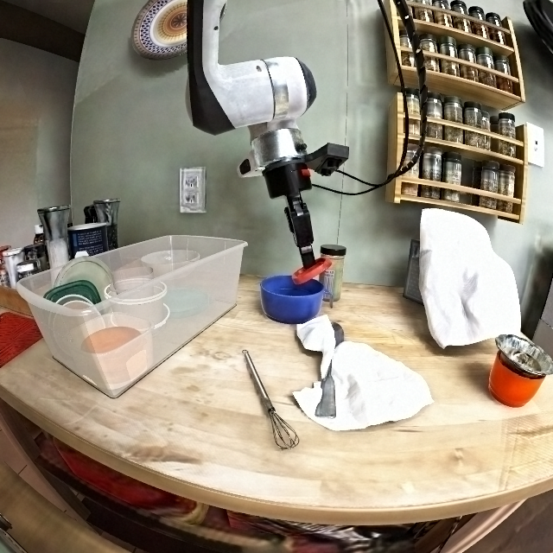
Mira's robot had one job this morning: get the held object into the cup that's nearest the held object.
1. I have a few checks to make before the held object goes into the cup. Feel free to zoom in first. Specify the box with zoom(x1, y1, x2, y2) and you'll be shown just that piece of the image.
zoom(220, 200, 370, 350)
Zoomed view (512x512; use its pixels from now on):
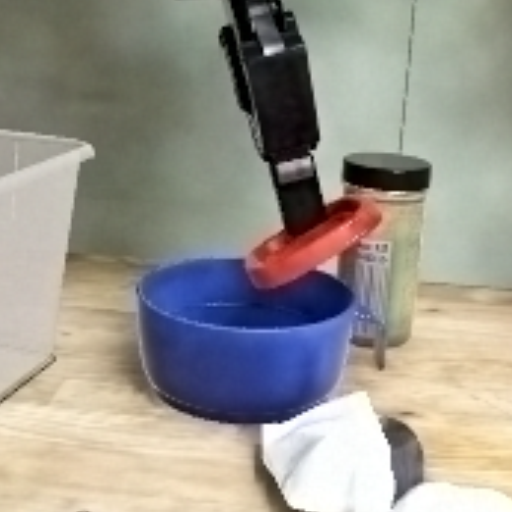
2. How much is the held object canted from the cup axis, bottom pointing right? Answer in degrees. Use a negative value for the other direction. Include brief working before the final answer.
Bottom at (313, 249)
10 mm back along its center line: (302, 231)
If it were straight, that would be at (314, 229)
The difference has a component of 11.6 px left
At about 2.13 px/mm, that's 11.6 / 2.13 = 5.4 mm
Its top leans asin(5.4 / 10) = 33° that way, so its bottom points right
Final answer: 33
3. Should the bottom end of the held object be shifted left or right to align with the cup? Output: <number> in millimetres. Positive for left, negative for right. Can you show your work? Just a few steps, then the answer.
Bottom at (313, 249), cup at (246, 289)
Gap along the axis ≈ 24.4 mm
Pushed straight in, it lands at (309, 297)
Its miss has a component of 63.2 px right
Scale that way ≈ 2.07 px/mm
Offset = 63.2 / 2.07 = 30.5 mm
Final answer: 30.5
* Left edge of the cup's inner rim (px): (141, 282)
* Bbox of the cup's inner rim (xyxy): [141, 257, 352, 328]
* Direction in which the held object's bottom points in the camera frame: [0.51, 0.84, 0.16]
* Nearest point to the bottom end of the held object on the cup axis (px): (249, 241)
